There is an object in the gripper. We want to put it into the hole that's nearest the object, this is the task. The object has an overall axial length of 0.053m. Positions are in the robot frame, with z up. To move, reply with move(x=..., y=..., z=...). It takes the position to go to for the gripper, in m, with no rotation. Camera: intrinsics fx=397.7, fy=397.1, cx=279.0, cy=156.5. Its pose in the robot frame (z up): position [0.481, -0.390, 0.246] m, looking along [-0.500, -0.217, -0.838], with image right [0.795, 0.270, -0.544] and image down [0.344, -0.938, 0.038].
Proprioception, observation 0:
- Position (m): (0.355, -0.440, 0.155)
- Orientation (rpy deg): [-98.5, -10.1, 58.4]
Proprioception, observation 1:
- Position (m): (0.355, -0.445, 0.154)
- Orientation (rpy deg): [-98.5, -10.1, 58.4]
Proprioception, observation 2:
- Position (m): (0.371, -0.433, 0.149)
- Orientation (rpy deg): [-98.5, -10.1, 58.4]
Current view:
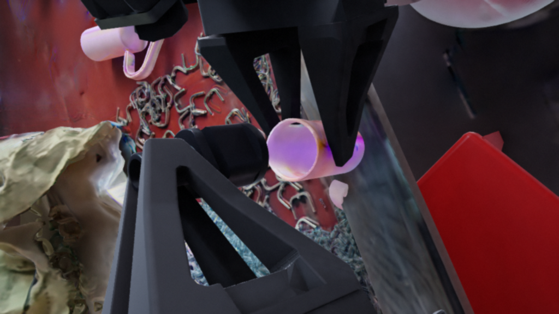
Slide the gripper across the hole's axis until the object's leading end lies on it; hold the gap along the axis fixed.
move(x=0.376, y=-0.430, z=0.149)
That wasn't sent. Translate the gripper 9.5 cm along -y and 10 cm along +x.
move(x=0.471, y=-0.528, z=0.149)
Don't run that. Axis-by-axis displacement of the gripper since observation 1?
(0.016, 0.012, -0.005)
